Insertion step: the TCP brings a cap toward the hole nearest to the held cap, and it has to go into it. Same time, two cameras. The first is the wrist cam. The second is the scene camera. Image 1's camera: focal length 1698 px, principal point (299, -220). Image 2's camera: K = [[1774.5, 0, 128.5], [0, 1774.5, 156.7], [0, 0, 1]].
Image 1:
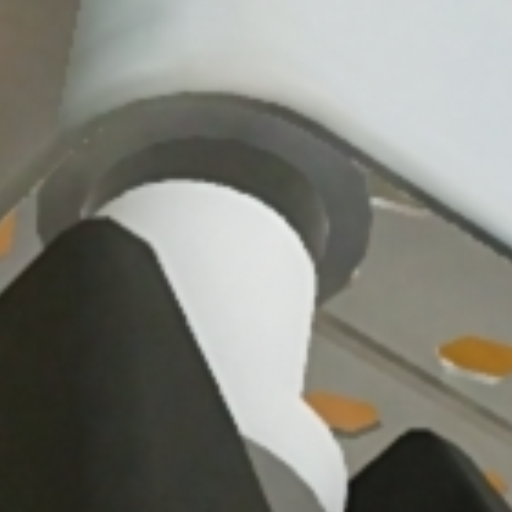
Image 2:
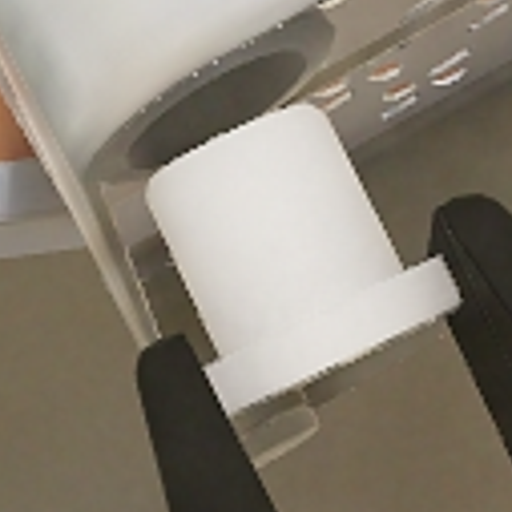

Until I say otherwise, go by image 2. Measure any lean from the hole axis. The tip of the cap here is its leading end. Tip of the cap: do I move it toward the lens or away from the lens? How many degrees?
Away from the lens, 7°
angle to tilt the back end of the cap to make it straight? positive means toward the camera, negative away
+7°
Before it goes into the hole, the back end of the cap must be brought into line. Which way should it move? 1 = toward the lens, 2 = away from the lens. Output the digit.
1
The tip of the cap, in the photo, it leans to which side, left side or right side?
right
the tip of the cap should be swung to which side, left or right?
left
